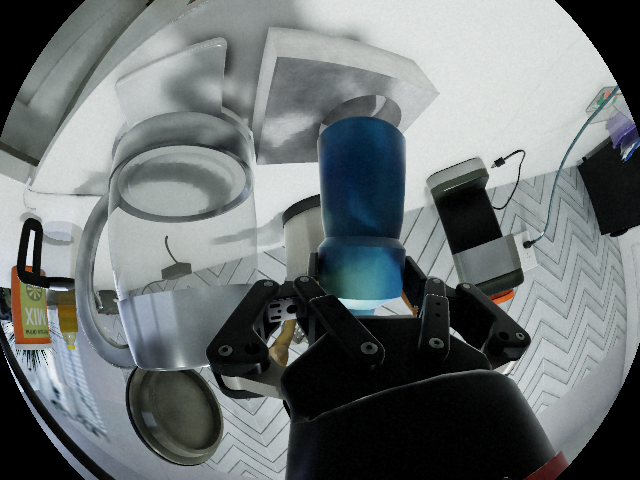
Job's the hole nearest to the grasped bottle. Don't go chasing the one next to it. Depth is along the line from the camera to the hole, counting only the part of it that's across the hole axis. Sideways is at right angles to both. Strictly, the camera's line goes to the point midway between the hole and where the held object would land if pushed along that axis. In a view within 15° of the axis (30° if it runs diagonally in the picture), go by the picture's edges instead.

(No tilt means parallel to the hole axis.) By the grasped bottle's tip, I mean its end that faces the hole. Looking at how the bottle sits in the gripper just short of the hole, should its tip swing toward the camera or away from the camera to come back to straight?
Its tip should swing 2° away from the camera.
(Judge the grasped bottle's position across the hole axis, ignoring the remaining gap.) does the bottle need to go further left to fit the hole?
no
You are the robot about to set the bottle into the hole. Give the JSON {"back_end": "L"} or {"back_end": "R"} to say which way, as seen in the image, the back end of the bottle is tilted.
{"back_end": "L"}
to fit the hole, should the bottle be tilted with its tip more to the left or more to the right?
left
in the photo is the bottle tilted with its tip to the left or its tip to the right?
right
